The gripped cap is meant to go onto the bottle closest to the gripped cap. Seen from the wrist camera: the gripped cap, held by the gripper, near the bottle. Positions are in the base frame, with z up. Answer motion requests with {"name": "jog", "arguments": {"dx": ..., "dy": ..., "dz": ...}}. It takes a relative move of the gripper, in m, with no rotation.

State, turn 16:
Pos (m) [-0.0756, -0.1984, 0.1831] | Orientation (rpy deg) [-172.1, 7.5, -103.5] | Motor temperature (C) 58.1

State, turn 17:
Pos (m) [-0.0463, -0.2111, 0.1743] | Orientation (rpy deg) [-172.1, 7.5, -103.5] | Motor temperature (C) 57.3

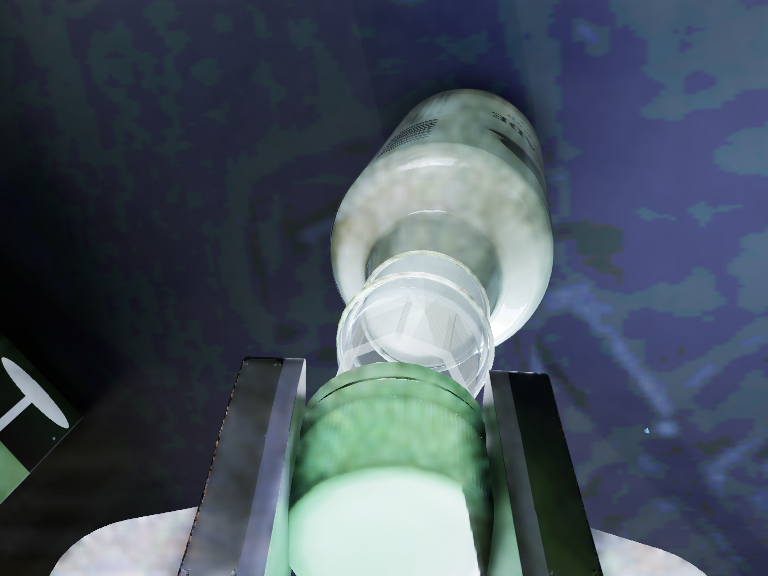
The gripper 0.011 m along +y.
{"name": "jog", "arguments": {"dx": 0.0000, "dy": 0.0110, "dz": 0.0000}}
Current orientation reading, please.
[-172.1, 7.5, -103.5]
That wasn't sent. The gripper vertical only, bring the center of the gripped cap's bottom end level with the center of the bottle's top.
{"name": "jog", "arguments": {"dx": 0.0000, "dy": 0.0000, "dz": -0.0101}}
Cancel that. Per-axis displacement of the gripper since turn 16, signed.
[0.0293, -0.0127, -0.0088]
